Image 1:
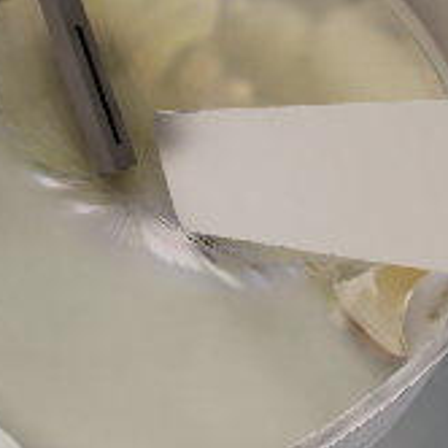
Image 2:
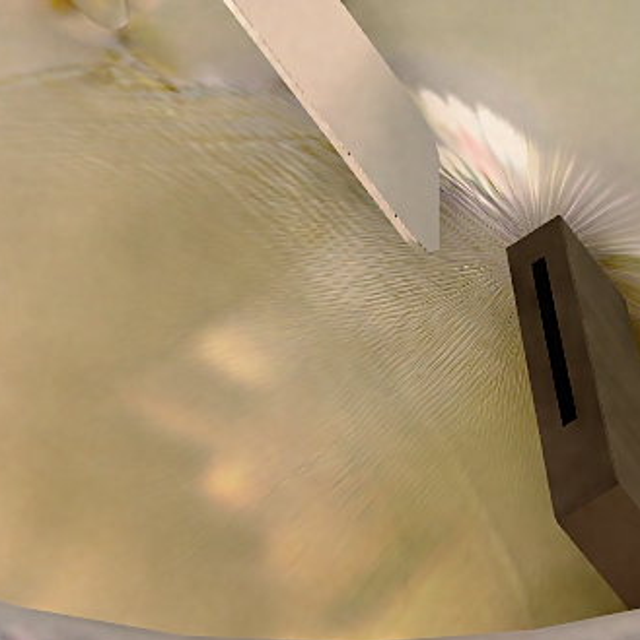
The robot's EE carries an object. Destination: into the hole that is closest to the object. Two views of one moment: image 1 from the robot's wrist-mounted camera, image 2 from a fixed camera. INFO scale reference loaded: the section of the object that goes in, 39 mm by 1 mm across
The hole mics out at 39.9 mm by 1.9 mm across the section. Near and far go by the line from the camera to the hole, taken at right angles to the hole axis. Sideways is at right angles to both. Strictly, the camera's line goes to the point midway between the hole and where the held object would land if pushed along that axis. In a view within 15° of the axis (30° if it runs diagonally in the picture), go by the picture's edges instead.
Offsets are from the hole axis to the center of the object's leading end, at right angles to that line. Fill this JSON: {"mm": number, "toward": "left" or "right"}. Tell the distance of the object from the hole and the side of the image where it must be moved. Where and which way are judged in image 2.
{"mm": 1.1, "toward": "right"}
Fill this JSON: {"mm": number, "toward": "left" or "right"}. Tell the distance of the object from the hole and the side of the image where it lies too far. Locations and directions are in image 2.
{"mm": 1.1, "toward": "left"}
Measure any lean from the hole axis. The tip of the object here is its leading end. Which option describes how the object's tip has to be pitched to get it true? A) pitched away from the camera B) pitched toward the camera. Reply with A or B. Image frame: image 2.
A
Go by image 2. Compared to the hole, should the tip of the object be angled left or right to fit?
Right.
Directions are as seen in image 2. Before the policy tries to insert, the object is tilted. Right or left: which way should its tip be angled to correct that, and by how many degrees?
Right, 2 degrees
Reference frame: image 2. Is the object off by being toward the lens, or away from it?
Away from the lens, 33.6 mm.
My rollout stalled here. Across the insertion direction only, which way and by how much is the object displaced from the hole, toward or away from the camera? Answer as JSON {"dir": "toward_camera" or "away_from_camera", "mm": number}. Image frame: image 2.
{"dir": "away_from_camera", "mm": 33.6}
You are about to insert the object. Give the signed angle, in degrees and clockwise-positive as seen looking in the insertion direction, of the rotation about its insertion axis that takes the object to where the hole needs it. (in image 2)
-3°
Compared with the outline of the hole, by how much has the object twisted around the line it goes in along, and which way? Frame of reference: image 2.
Clockwise, 3°.
